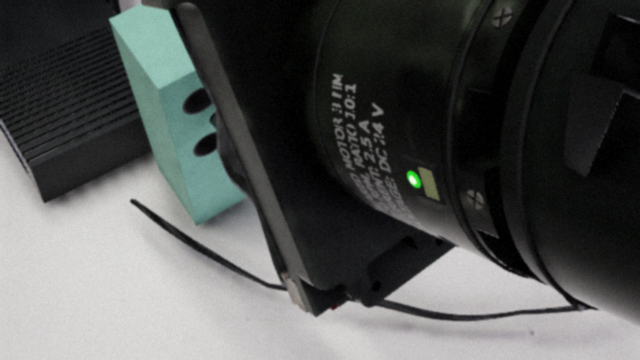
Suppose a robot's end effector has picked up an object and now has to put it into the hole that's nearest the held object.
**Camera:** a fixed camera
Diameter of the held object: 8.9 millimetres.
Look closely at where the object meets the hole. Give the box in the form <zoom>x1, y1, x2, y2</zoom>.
<zoom>150, 70, 250, 170</zoom>
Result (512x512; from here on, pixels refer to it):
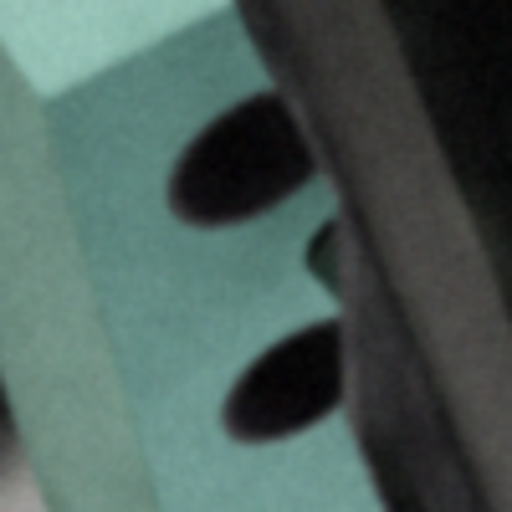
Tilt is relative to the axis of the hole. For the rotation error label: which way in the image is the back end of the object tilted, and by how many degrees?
Right, 5.7°
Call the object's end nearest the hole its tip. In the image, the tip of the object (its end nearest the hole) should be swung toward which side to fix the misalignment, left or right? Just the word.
right
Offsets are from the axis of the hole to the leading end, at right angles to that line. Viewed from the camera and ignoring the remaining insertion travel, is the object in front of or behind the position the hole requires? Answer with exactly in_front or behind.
behind
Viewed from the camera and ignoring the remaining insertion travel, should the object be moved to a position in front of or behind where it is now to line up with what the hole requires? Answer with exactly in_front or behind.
in_front
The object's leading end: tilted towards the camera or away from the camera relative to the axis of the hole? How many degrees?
Away, 3.0°
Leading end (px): [336, 240]
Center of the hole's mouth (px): [255, 156]
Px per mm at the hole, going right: 15.3
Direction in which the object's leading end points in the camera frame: [-0.63, -0.65, 0.43]
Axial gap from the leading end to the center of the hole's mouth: 3.1 mm
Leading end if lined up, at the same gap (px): [280, 190]
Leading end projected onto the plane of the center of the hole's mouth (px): [312, 207]
